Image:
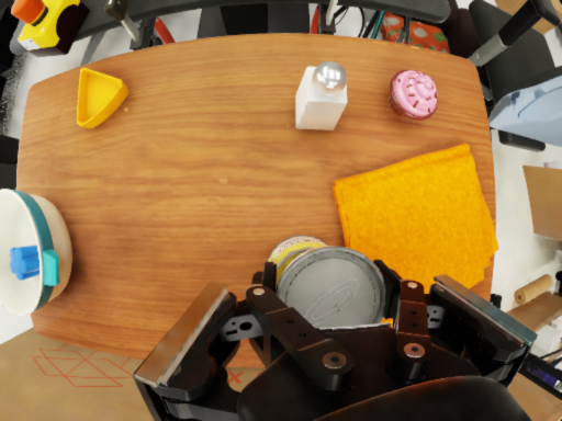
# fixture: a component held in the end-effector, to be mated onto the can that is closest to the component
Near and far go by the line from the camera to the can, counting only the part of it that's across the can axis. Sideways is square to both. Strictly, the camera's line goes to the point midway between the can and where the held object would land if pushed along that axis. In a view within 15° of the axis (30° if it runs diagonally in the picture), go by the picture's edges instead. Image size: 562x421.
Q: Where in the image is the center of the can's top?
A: [309, 286]
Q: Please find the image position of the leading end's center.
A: [328, 298]
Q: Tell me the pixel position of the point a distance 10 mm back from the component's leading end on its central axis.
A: [331, 302]
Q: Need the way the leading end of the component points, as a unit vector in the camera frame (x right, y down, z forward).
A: [-0.01, 0.05, 1.00]
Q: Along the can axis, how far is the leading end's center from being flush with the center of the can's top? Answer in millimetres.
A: 35.3 mm
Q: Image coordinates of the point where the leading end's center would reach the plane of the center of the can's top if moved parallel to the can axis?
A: [318, 282]
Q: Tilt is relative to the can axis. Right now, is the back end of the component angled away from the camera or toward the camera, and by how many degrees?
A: Toward the camera, 4 degrees
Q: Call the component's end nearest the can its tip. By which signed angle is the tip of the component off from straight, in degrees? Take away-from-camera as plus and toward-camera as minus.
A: +4°
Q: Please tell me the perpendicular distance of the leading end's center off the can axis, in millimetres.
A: 7.3 mm
